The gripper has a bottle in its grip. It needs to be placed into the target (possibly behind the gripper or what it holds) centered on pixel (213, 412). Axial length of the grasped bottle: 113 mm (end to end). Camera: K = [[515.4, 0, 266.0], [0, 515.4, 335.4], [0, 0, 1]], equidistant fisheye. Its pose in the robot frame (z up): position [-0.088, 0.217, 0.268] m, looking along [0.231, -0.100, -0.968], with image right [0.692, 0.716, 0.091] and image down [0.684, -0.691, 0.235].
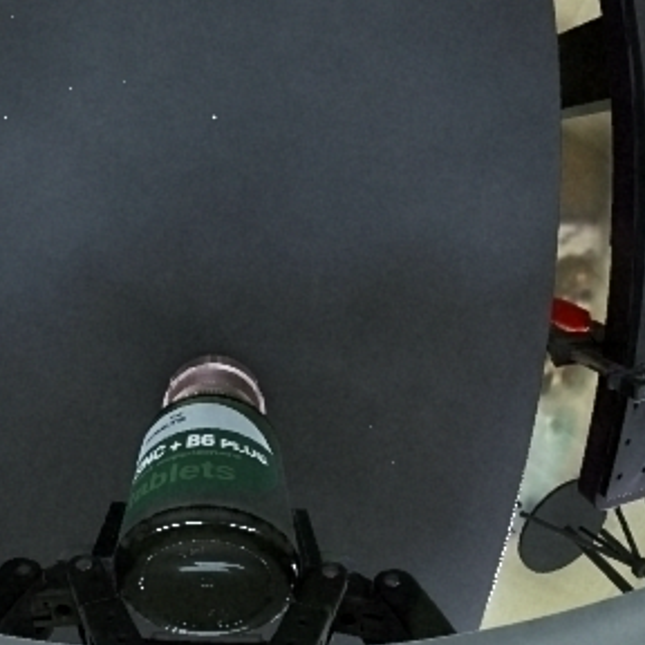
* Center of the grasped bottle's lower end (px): x=212, y=423
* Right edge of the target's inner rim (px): x=260, y=413
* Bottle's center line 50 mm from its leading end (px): x=210, y=480
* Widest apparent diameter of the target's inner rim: 94 px
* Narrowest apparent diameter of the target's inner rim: 85 px
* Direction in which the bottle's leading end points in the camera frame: [-0.07, -0.34, 0.94]
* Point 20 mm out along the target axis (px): x=213, y=428
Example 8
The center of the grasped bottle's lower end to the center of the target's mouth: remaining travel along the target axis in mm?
Unclear from this far: roughly 0 to 16 mm. A closer look would settle it.
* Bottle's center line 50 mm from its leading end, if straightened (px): x=211, y=469
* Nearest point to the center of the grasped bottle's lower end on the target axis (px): x=213, y=415
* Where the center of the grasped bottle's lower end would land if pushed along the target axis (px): x=212, y=420
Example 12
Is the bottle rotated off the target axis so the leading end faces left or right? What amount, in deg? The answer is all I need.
Right, 0.8 degrees
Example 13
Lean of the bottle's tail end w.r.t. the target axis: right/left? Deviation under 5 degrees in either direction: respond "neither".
neither
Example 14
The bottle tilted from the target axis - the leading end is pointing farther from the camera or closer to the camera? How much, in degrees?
Closer, 6.0 degrees
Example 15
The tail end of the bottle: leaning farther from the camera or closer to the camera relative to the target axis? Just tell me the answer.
Farther
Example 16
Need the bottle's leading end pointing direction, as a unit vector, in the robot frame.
[-0.06, 0.09, -0.99]
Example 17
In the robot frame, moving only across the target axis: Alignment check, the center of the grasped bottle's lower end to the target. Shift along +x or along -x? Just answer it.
-x
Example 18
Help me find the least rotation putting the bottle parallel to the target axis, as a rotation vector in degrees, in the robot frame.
[-5, -4, 0]
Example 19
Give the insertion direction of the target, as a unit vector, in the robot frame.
[0.00, 0.00, -1.00]
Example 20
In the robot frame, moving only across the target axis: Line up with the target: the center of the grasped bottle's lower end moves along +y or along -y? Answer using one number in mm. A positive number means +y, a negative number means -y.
3.4
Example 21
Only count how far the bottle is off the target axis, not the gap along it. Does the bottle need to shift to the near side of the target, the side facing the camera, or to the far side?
near
